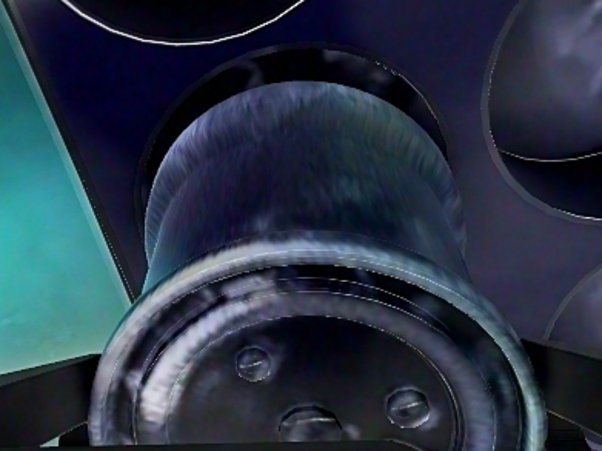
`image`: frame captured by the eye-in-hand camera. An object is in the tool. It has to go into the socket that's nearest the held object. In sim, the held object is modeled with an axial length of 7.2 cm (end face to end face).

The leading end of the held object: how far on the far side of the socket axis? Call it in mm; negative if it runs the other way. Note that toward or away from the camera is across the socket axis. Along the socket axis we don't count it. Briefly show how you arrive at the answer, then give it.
Leading end at (300, 221), socket at (295, 194)
Gap along the axis ≈ 7.0 mm
Pushed straight in, it lands at (296, 207)
Its miss has a component of 12.8 px further from the camera
Scale that way ≈ 3.69 px/mm
Offset = 12.8 / 3.69 = 3.5 mm
=> 3.5

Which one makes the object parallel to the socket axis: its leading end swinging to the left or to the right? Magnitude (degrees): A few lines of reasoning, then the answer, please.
Leading end at (300, 221)
50 mm back along its center line: (306, 357)
If it were straight, that would be at (344, 352)
The difference has a component of 37.8 px to the left
At about 5.56 px/mm, that's 37.8 / 5.56 = 6.8 mm
Its rear end leans asin(6.8 / 50) = 8° that way, so its leading end points to the right
=> 8 degrees left

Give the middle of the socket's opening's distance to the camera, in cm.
21.0 cm

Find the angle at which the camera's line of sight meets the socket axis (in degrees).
28

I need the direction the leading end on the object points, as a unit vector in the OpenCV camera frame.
[0.10, -0.43, 0.90]
